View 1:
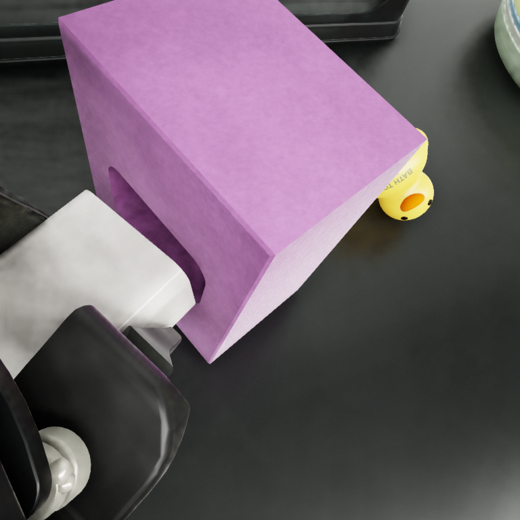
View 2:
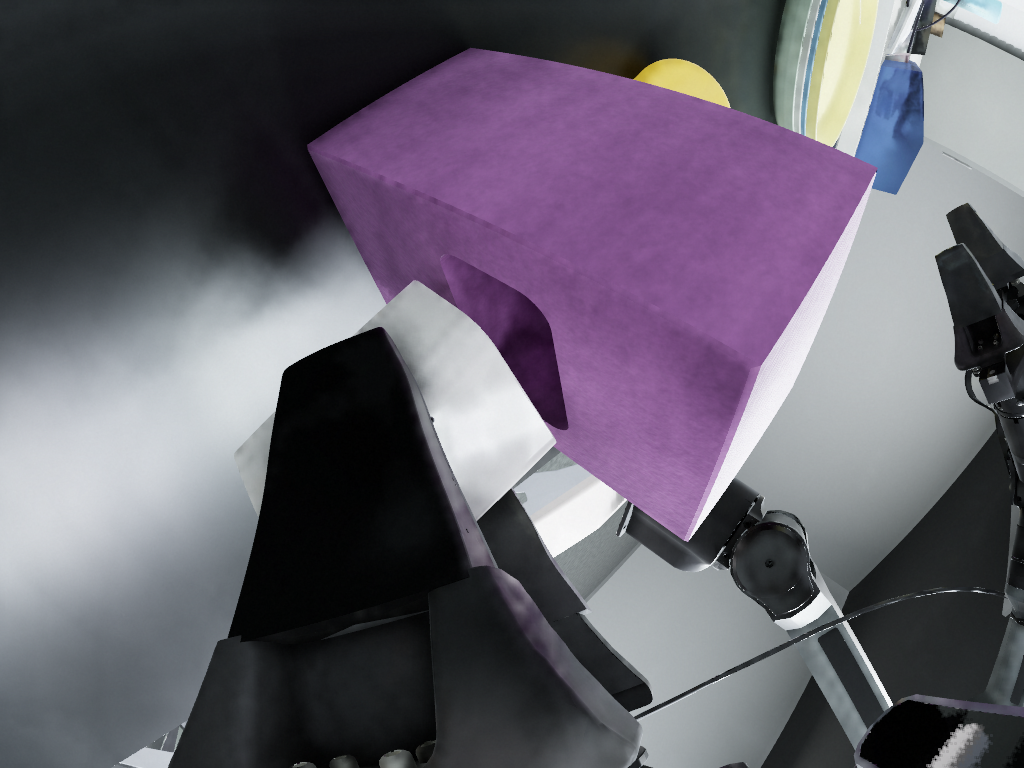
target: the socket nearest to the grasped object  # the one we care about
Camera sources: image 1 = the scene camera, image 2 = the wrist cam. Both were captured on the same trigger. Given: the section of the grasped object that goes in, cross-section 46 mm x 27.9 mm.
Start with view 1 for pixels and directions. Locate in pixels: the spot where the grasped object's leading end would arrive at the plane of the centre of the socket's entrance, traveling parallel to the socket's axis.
(155, 239)
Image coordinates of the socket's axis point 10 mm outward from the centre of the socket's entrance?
(128, 255)
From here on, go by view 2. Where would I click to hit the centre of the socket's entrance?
(508, 351)
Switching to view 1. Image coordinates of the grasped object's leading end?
(141, 248)
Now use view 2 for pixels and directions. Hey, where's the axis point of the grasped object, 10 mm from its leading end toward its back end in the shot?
(455, 399)
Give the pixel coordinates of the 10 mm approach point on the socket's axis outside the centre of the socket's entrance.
(476, 382)
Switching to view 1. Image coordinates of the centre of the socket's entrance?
(155, 238)
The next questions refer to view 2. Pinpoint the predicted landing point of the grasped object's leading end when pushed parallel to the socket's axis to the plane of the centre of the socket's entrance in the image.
(506, 349)
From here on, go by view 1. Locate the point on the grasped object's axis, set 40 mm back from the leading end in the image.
(32, 341)
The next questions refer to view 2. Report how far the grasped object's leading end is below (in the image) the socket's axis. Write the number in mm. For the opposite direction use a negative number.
-0.6
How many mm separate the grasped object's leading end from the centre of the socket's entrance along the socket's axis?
5.3 mm
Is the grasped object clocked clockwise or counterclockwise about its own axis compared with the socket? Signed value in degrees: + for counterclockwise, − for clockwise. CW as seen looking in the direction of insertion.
9
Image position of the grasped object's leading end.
(489, 366)
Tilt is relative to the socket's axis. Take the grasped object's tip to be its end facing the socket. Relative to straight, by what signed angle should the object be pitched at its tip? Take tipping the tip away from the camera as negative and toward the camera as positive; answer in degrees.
-9°
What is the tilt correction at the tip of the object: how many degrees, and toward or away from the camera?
9° away from the camera
